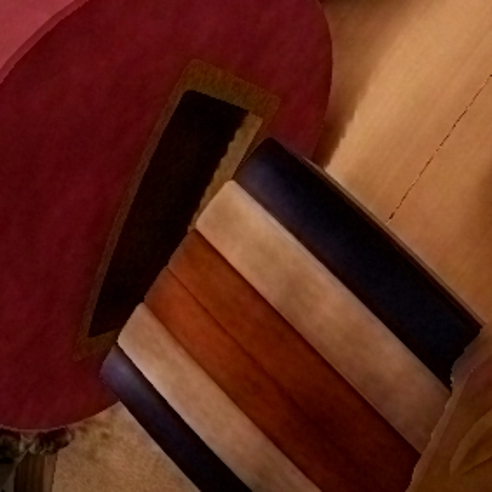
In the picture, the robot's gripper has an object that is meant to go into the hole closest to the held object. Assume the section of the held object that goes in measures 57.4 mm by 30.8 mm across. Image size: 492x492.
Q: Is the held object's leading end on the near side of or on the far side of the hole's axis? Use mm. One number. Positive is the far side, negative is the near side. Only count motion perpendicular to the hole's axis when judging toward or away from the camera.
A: -7.3

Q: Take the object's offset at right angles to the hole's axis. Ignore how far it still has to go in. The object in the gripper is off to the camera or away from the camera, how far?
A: To the camera, 7.3 mm.

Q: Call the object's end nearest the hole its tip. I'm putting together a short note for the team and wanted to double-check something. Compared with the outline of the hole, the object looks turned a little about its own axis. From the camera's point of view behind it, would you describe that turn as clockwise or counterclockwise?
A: Clockwise

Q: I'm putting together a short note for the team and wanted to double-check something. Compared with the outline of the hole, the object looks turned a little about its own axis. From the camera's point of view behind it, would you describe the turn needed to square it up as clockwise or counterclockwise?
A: Counterclockwise
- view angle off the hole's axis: 57 degrees
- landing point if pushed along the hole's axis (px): [150, 221]

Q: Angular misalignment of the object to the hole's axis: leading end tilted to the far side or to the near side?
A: near side

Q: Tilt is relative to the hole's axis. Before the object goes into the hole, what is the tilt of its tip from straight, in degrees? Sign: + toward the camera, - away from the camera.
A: +2°

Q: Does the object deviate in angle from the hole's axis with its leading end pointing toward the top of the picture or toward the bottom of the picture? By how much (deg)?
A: 10 degrees up

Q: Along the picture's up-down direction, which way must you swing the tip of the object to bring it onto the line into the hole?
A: Downward
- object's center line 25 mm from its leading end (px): [289, 349]
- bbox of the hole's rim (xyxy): [85, 87, 265, 339]
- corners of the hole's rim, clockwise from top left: [186, 87], [265, 116], [169, 312], [85, 339]

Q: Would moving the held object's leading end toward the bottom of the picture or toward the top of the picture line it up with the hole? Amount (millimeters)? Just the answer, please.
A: 3.1 mm up

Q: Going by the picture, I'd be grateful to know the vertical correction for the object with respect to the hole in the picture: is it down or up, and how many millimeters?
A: Up, 3.1 mm
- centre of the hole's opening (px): [172, 220]

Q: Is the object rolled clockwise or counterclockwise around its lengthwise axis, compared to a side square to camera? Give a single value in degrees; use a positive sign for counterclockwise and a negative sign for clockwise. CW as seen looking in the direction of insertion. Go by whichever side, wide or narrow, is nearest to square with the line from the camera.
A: 22
